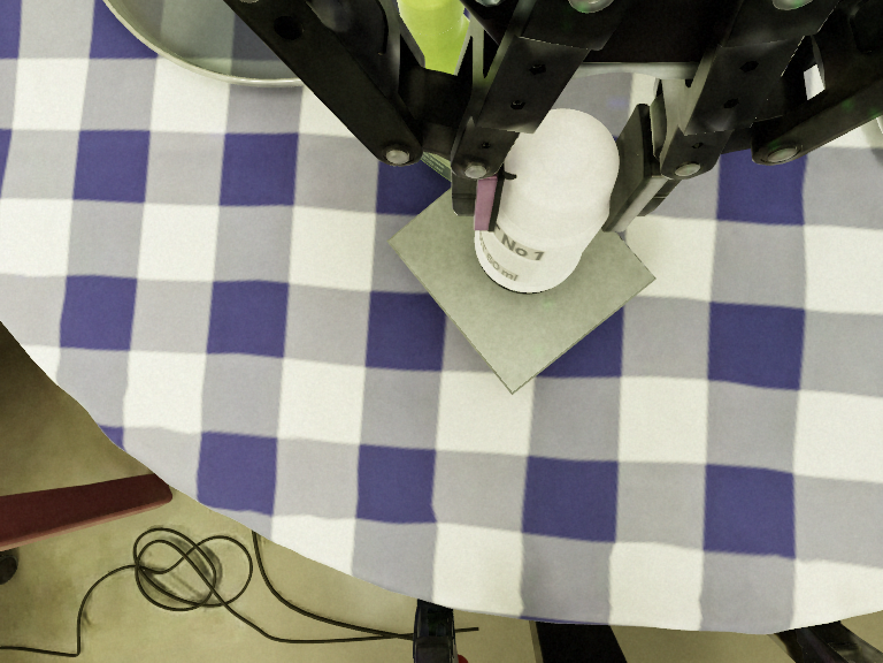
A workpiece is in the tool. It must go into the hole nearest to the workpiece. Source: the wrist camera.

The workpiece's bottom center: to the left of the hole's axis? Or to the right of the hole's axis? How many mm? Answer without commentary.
left, 0.8 mm

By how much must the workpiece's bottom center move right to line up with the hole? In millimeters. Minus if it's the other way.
0.8
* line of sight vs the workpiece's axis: 20.8°

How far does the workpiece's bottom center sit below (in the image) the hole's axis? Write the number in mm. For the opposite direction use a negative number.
1.9

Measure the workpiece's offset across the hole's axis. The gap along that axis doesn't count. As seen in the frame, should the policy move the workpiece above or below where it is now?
Above

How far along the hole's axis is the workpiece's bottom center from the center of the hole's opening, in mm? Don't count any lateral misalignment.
Hard to tell when looking along the axis: about 0 to 24 mm. A side view would settle it.
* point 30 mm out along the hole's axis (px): (534, 225)
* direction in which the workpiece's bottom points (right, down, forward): [0.03, 0.15, 0.99]
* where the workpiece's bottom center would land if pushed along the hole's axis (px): (525, 247)
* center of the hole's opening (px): (527, 243)

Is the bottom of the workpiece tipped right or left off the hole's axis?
left

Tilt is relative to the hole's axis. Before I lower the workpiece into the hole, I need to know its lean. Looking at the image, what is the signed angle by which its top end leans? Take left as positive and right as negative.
-3.2°
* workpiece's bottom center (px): (528, 240)
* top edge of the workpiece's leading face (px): (526, 189)

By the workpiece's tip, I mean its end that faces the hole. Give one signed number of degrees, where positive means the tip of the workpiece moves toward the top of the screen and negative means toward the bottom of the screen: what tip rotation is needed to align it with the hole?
6.4

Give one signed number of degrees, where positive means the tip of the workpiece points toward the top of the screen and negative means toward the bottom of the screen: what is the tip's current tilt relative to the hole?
-6.4
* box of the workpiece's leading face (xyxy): [474, 190, 581, 292]
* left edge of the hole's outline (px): (475, 244)
